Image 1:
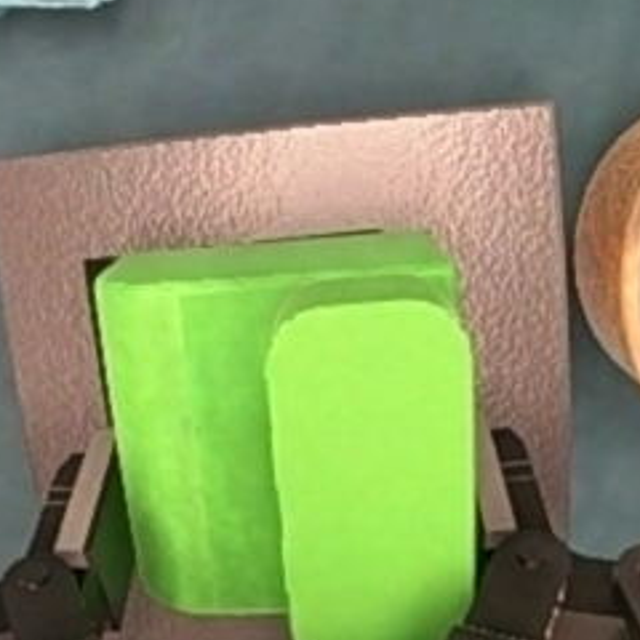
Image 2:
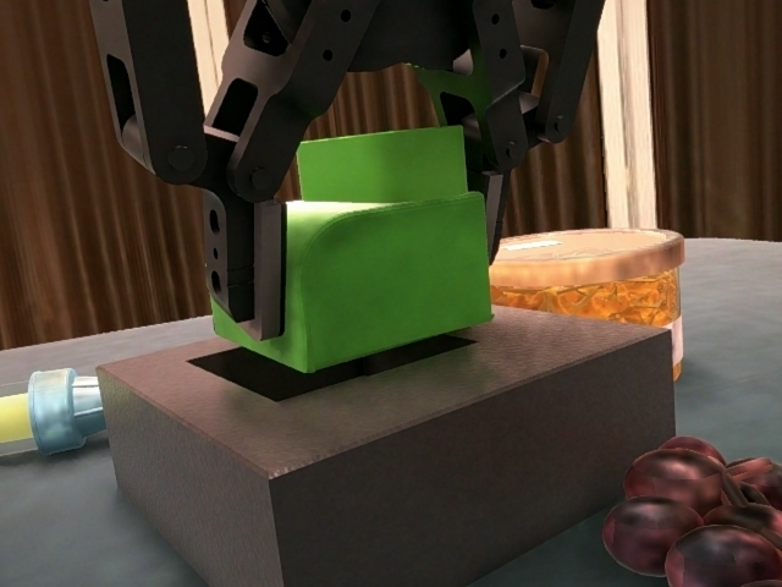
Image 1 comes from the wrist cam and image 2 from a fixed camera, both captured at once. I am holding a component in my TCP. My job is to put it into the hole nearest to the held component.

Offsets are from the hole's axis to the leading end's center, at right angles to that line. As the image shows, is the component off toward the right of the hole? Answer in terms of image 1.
Yes
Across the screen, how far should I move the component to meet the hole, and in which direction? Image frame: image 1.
8.6 mm to the left
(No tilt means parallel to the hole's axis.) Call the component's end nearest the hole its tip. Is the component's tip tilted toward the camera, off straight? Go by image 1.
Yes.
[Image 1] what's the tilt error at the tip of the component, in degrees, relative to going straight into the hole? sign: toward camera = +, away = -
+2°
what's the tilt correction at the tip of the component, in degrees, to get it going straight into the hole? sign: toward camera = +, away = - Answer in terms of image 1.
-2°
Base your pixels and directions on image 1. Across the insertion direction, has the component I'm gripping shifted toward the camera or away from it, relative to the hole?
It has shifted toward the camera.
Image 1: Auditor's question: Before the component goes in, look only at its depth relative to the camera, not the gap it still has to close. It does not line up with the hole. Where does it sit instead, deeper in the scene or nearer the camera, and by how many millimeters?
Nearer the camera, 4.5 mm
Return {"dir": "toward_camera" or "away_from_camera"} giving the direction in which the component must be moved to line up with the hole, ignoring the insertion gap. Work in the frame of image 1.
{"dir": "away_from_camera"}
